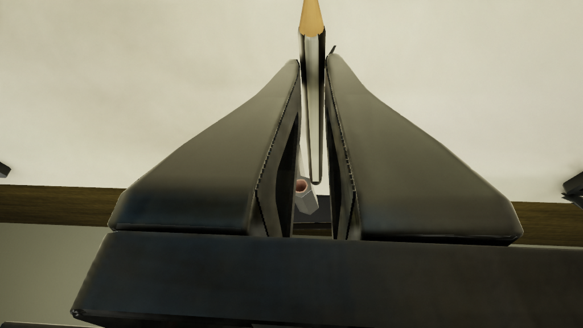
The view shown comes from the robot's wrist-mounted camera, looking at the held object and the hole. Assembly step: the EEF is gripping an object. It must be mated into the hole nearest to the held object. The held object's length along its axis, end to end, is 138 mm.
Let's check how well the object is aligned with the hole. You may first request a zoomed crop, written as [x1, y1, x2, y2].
[260, 140, 360, 240]
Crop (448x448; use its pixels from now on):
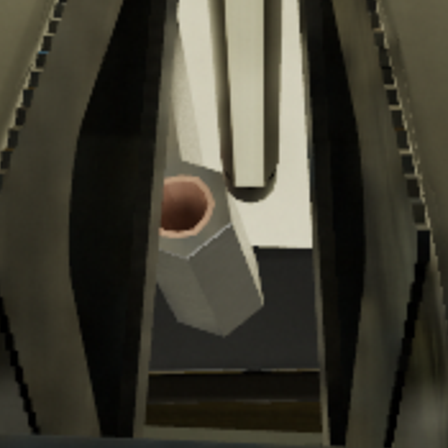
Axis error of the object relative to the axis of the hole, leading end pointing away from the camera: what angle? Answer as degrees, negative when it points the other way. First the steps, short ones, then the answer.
If it were straight, the object would be seen about 28° from end-on
It's seen about 21° from end-on
Its tail end leans 28 - 21 = 7° toward the camera, so its leading end points away from the camera
So: 7
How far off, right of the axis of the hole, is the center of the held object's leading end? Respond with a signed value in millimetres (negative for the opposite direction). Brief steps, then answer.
Leading end at [250, 180], hole at [179, 206]
Gap along the axis ≈ 2.1 mm
Pushed straight in, it lands at [252, 187]
Its miss has a component of 74.8 px right
Scale that way ≈ 6.91 px/mm
Offset = 74.8 / 6.91 = 10.8 mm
So: 10.8
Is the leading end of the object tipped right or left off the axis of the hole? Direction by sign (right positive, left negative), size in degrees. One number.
-5
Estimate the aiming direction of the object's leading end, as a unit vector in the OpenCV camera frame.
[0.08, 0.40, 0.91]
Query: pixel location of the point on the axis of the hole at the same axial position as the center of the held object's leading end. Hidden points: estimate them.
[176, 200]
